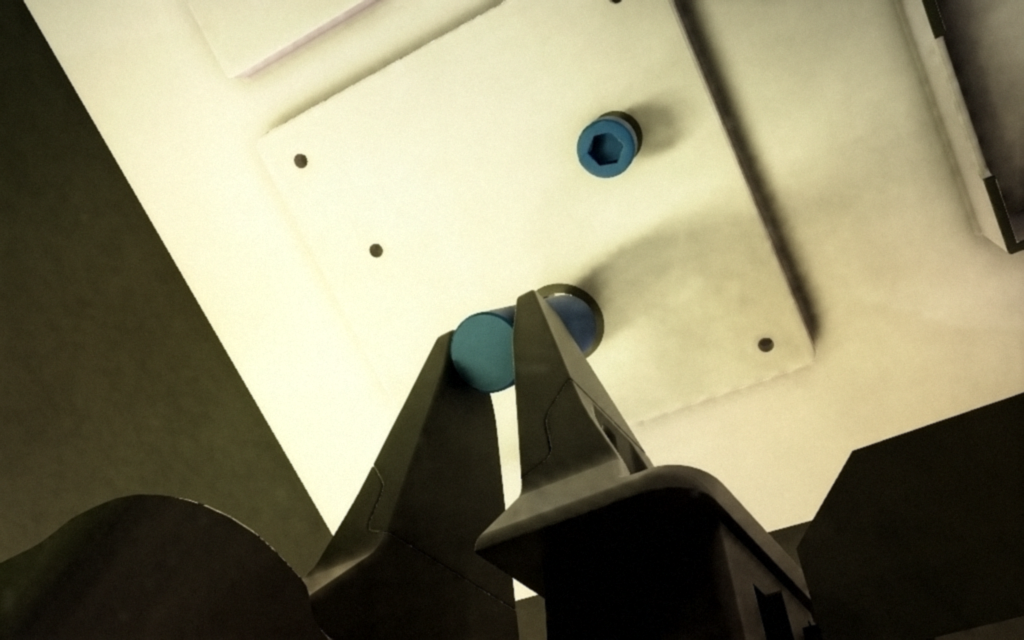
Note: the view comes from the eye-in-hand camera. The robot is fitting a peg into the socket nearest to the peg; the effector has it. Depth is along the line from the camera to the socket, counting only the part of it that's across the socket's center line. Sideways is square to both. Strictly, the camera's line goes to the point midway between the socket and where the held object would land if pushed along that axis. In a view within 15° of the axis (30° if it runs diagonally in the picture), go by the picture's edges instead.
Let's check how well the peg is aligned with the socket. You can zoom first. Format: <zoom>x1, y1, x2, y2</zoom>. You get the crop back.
<zoom>400, 180, 710, 490</zoom>
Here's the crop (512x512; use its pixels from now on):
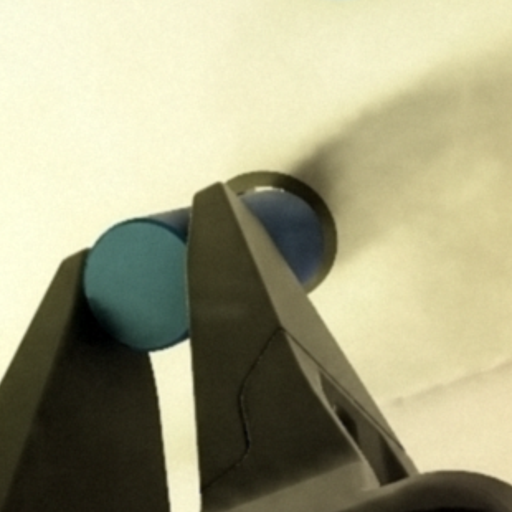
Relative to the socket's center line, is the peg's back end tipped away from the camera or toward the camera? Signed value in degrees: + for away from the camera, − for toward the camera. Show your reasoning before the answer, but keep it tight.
Leading end at (274, 242)
30 mm back along its center line: (201, 266)
If it were straight, that would be at (238, 317)
The difference has a component of 26.0 px toward the camera
At about 6.9 px/mm, that's 26.0 / 6.9 = 3.8 mm
Its back end leans asin(3.8 / 30) = 7° that way, so its leading end points away from the camera
Answer: -7
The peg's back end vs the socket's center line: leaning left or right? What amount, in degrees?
left, 14°
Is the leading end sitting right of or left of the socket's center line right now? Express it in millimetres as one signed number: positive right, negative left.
1.3
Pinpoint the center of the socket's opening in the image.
(266, 238)
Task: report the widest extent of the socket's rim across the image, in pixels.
109 px
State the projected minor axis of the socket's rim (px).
101 px
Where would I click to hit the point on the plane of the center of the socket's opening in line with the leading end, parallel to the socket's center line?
(280, 229)
